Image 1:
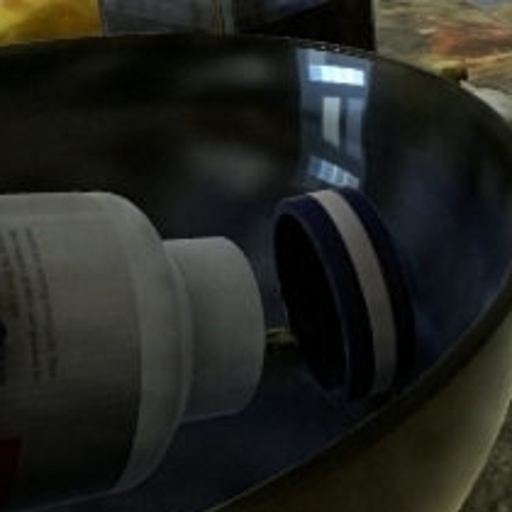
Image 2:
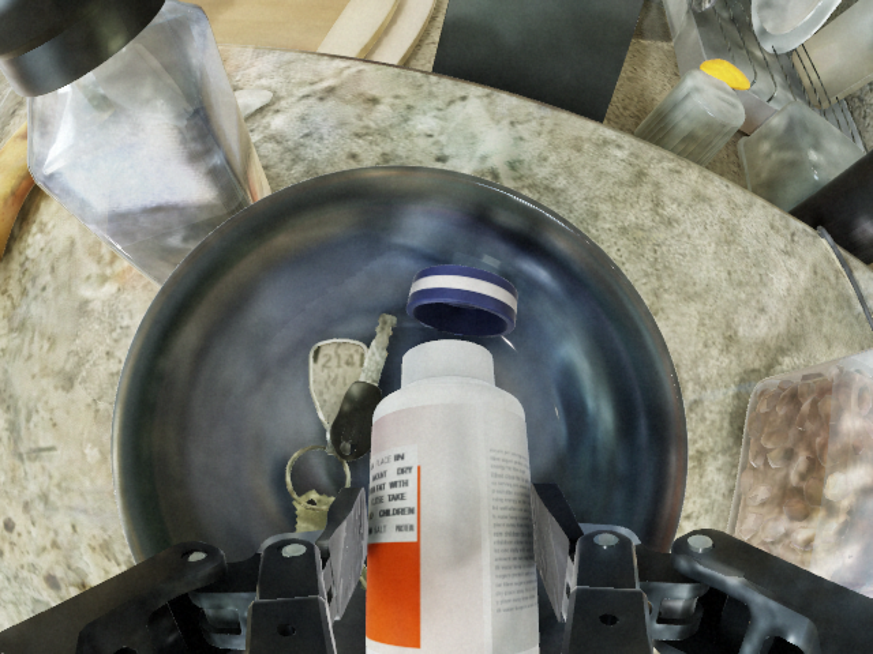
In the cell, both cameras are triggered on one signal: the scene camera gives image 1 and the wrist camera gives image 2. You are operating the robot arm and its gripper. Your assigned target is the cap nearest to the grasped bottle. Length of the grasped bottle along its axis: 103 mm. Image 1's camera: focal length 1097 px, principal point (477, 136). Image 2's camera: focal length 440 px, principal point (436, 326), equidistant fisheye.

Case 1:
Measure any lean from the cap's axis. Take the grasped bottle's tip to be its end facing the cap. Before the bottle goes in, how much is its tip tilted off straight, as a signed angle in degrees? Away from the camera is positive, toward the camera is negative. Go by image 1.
+16.2°

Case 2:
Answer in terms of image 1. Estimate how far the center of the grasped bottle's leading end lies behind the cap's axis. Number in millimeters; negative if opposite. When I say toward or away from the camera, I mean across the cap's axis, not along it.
1.5

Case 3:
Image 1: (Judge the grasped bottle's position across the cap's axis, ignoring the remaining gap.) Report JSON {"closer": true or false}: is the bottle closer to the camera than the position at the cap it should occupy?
{"closer": false}

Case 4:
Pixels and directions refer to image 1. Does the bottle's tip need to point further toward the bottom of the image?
No

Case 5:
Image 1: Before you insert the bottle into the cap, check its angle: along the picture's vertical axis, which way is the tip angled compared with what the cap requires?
Down
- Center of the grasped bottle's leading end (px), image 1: (221, 324)
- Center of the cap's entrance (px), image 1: (308, 303)
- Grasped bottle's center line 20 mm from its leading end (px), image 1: (113, 338)
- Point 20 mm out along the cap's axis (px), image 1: (202, 336)
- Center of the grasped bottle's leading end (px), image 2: (447, 362)
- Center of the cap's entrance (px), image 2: (460, 320)
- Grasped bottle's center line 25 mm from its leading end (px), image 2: (449, 430)
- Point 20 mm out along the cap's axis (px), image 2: (450, 374)
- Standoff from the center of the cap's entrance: 15.9 mm
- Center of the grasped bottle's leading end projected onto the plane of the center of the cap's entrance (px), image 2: (455, 319)
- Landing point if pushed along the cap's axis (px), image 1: (304, 298)

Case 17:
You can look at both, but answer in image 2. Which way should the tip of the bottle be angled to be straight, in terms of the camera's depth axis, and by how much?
Toward the camera, 15.6°

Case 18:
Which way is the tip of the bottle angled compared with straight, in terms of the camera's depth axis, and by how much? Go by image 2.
Away from the camera, 15.6°
